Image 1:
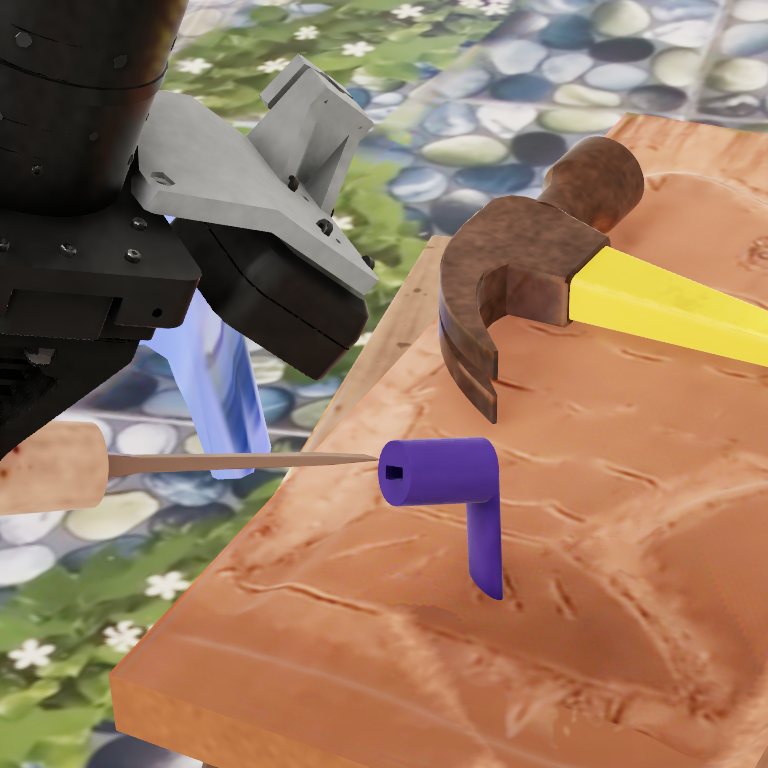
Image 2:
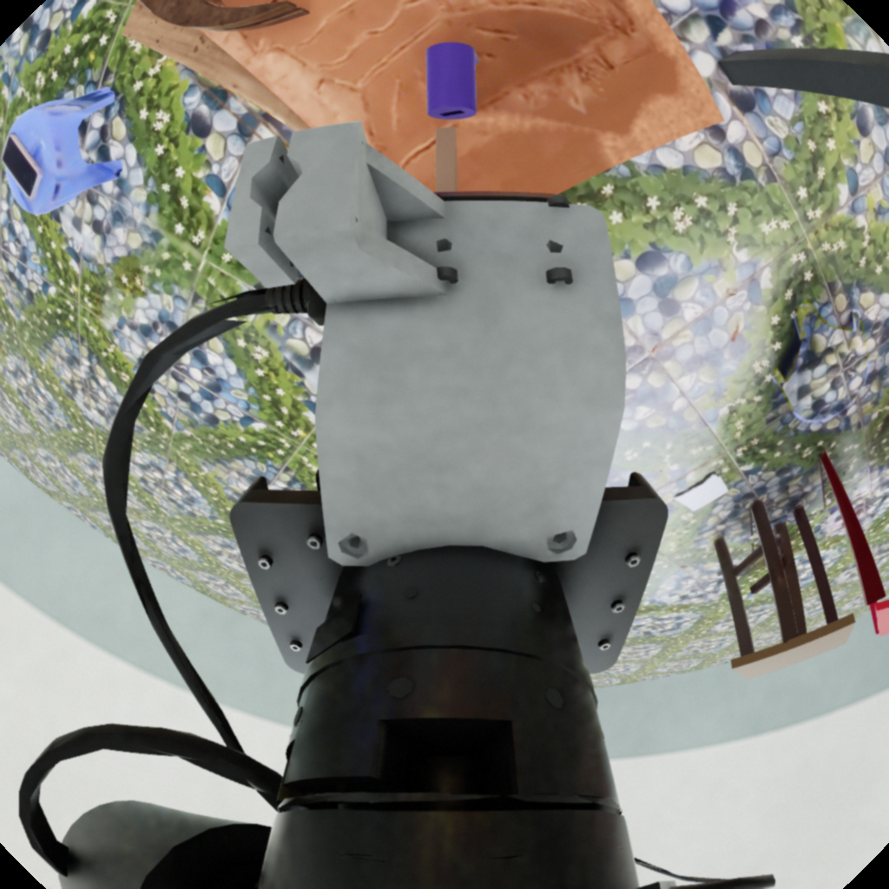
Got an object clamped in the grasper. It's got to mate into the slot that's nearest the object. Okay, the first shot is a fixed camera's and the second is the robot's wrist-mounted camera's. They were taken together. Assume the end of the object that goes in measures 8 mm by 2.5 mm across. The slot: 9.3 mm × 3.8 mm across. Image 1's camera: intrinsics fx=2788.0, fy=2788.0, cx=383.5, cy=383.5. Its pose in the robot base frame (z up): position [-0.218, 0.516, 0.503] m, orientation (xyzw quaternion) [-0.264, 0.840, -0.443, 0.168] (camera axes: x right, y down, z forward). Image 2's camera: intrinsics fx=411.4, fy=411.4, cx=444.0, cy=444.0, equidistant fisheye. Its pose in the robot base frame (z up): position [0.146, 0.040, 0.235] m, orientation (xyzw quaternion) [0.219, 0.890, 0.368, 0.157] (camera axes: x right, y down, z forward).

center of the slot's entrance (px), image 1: x=394, y=473
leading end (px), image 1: x=371, y=457
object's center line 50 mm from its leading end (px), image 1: x=204, y=461
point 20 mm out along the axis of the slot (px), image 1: x=329, y=476
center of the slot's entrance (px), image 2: x=452, y=113
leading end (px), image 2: x=445, y=127
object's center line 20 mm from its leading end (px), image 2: x=446, y=178
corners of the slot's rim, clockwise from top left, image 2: x=438, y=114, x=460, y=110, x=465, y=112, x=444, y=116
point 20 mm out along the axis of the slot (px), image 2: x=453, y=161
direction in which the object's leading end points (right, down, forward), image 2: [-0.02, -0.88, -0.48]
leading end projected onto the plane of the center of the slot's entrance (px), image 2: x=445, y=110
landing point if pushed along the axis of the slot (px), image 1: x=394, y=456
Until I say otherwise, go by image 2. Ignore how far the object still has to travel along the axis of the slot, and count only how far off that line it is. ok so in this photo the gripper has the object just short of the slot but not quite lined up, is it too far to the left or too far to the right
too far to the left
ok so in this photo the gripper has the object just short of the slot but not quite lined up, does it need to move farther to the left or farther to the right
farther to the right
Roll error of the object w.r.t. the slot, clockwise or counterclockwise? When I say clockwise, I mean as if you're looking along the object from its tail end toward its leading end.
clockwise
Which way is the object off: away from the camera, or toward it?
toward
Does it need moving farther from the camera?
Yes.
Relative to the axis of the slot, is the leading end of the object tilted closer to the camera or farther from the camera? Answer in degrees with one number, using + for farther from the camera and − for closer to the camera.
1
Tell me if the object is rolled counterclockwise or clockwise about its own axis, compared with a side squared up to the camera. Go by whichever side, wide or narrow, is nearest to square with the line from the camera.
counterclockwise
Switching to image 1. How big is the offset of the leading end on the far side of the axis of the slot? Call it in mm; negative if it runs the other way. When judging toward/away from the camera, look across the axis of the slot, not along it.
0
